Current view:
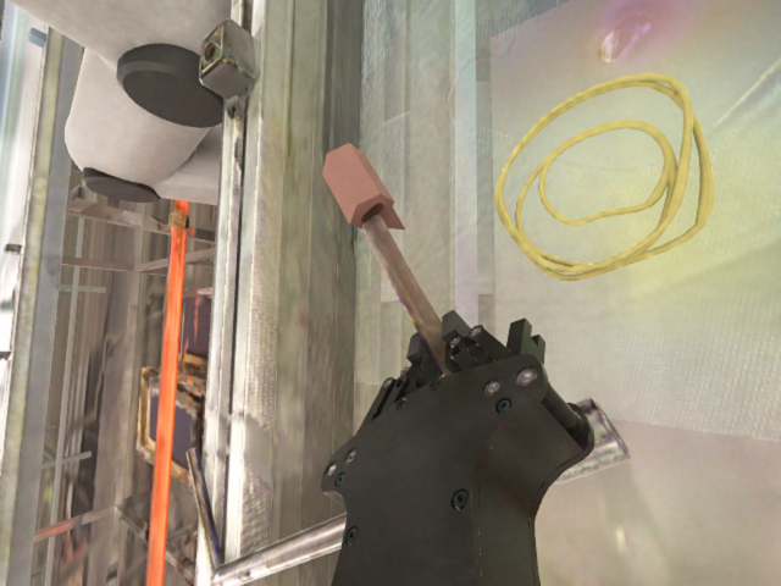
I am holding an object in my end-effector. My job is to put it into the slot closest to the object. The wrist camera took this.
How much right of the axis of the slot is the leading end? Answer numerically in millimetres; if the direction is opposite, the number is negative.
-2.9
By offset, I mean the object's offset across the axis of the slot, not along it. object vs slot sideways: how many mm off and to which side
2.9 mm, left
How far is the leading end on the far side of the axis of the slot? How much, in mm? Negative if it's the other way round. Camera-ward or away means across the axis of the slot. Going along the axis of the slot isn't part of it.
4.2
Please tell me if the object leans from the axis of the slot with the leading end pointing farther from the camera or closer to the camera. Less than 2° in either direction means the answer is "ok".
closer
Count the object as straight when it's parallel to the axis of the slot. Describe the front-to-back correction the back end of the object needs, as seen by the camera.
Leaning toward the camera
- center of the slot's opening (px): (372, 213)
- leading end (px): (370, 220)
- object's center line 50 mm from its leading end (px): (416, 301)
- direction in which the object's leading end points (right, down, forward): [-0.48, -0.85, 0.22]
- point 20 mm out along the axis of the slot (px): (389, 242)
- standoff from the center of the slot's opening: 0.6 mm
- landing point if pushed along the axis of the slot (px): (369, 220)
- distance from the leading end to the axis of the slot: 5.1 mm
